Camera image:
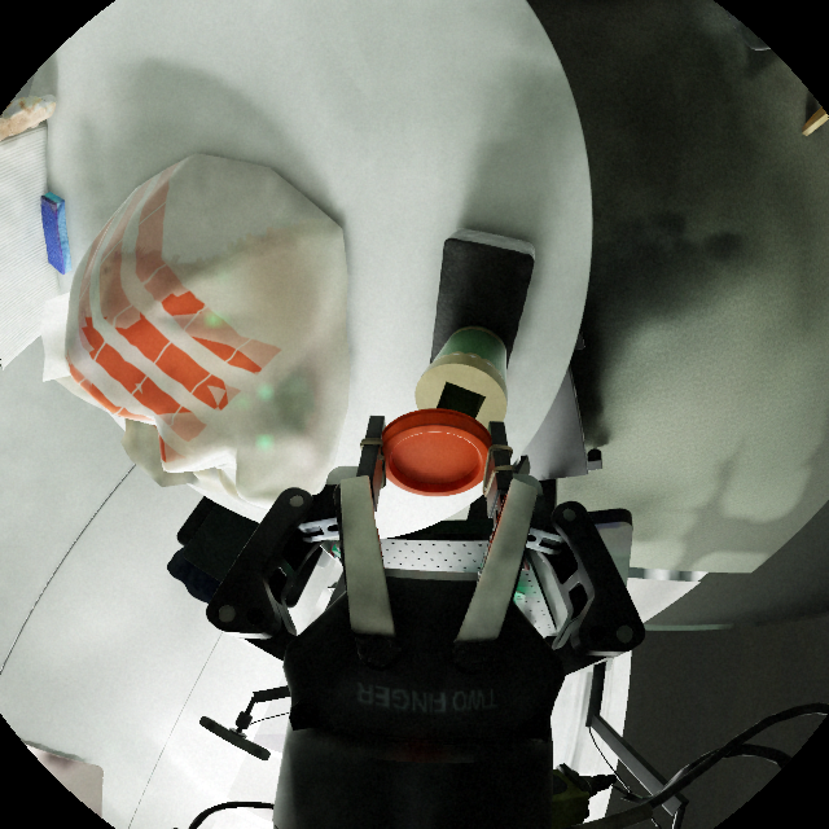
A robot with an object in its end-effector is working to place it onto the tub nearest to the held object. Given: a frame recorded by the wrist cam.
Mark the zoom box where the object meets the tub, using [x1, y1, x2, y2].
[350, 300, 550, 500]
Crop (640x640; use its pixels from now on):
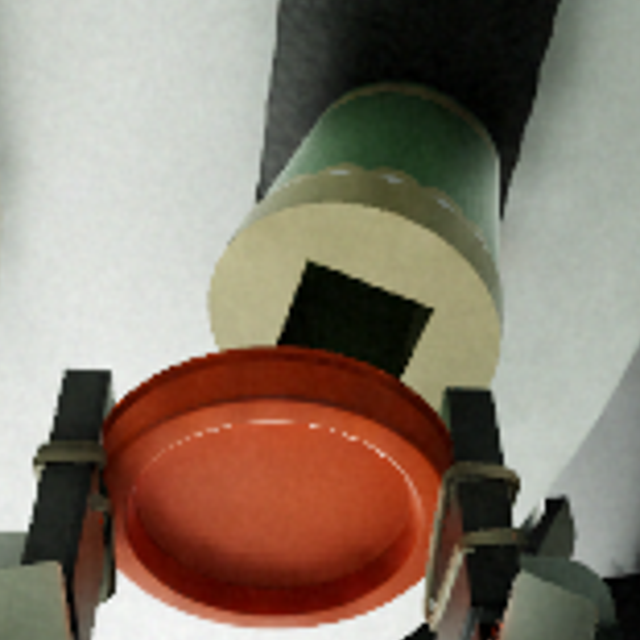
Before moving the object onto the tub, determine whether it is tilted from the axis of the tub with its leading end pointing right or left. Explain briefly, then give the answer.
Leading end at (273, 486)
10 mm back along its center line: (272, 543)
If it were straight, that would be at (254, 540)
The difference has a component of 17.4 px right
At about 7.53 px/mm, that's 17.4 / 7.53 = 2.3 mm
Its tail end leans asin(2.3 / 10) = 13° that way, so its leading end points left
Answer: left
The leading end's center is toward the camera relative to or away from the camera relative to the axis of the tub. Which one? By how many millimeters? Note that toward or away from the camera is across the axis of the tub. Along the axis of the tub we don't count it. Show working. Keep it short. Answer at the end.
Leading end at (273, 486), tub at (350, 332)
Gap along the axis ≈ 29.6 mm
Pushed straight on, it lands at (319, 351)
Its miss has a component of 27.7 px away from the camera
Scale that way ≈ 4.88 px/mm
Offset = 27.7 / 4.88 = 5.7 mm
Answer: away, 5.7 mm
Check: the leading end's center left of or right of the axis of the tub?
left
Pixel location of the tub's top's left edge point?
(207, 285)
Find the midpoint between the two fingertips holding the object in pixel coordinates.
(277, 415)
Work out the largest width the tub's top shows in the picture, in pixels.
299 px
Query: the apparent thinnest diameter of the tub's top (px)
229 px
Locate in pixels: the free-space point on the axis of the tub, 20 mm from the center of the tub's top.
(323, 420)
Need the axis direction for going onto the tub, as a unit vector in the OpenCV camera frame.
[0.29, -0.64, 0.71]
